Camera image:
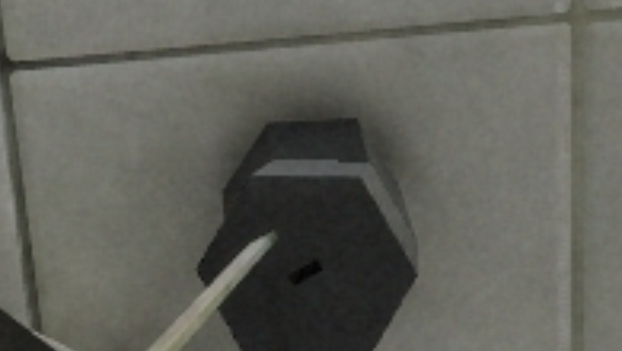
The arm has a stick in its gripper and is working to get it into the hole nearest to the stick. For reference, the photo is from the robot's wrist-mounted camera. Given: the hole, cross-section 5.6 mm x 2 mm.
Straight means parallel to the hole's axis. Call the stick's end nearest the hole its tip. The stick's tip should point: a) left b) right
a
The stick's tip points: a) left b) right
b
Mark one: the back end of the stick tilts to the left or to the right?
left
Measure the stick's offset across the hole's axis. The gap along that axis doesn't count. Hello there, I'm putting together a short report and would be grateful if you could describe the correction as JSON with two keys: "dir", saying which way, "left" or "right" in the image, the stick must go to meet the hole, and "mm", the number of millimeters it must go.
{"dir": "right", "mm": 6.3}
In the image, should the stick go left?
No
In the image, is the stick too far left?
Yes
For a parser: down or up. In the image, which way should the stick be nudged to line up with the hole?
down
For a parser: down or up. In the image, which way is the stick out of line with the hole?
up
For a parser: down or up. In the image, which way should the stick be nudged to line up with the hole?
down
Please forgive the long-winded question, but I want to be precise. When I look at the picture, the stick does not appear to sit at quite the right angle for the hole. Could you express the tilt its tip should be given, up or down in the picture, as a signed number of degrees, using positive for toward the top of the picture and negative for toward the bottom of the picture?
-4°
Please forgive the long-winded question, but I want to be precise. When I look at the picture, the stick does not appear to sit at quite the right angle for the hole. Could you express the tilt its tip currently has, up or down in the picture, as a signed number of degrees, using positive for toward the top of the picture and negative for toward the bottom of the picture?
+4°
